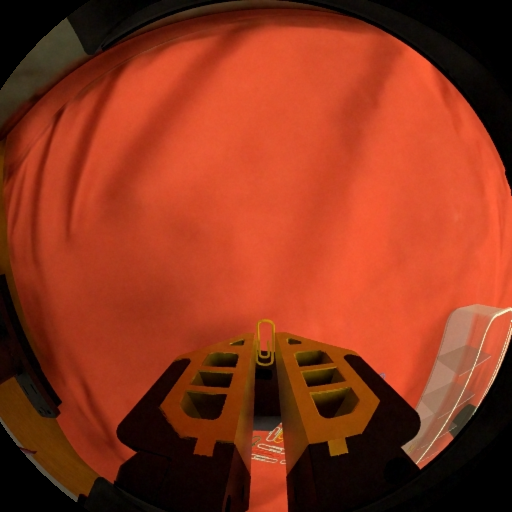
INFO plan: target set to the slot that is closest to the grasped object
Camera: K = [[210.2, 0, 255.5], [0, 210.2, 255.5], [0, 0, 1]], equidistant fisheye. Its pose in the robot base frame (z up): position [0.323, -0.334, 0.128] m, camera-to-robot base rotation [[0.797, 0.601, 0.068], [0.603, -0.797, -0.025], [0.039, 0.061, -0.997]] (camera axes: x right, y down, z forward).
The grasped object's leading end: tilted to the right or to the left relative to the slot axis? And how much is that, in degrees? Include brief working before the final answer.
Leading end at (264, 365)
30 mm back along its center line: (263, 327)
If it were straight, that would be at (278, 328)
The difference has a component of 14.3 px to the left
At about 2.37 px/mm, that's 14.3 / 2.37 = 6.0 mm
Its rear end leans asin(6.0 / 30) = 12° that way, so its leading end points to the right
So: 12° right
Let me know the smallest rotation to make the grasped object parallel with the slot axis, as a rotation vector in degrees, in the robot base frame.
[-3, 4, -11]
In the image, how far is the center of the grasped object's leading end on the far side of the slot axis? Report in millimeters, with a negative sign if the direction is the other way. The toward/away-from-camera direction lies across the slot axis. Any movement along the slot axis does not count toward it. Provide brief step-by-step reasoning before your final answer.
Leading end at (264, 365), slot at (258, 373)
Gap along the axis ≈ 1.9 mm
Pushed straight in, it lands at (264, 367)
Its miss has a component of 7.8 px further from the camera
Scale that way ≈ 1.57 px/mm
Offset = 7.8 / 1.57 = 5.0 mm
So: +5.0
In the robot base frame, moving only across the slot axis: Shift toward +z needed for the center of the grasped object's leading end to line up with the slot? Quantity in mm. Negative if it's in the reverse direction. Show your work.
Move to the right ≈ -1.3 mm, along [0.90, 0.35, 0.25]
Move further from the camera ≈ -5.0 mm, along [0.06, 0.48, -0.87]
z: -1.3 × 0.25 + -5.0 × -0.87 = 4.0 mm
So: +4.0
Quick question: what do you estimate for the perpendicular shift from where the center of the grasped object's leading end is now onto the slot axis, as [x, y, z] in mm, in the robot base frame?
[-1.4, -2.9, 4.0]
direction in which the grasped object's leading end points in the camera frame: [0.05, 0.88, 0.47]
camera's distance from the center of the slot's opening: 11.2 cm
